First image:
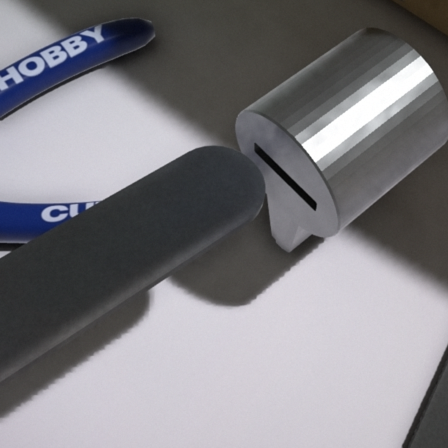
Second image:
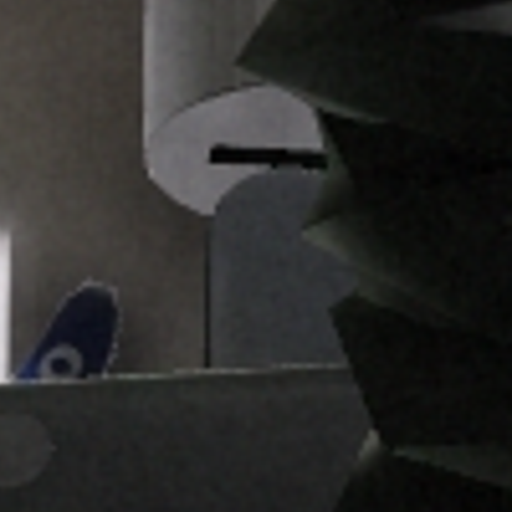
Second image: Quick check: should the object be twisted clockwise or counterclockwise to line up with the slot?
counterclockwise

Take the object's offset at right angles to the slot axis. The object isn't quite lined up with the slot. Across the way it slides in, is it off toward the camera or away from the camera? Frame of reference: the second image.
toward

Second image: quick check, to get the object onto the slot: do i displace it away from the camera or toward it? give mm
away from the camera, 11.1 mm

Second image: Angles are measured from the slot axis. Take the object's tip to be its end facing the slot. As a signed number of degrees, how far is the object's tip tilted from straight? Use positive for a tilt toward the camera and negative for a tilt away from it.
-8°

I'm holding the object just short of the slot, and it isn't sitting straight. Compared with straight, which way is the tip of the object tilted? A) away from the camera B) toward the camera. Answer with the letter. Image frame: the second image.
A

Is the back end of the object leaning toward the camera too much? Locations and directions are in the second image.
Yes
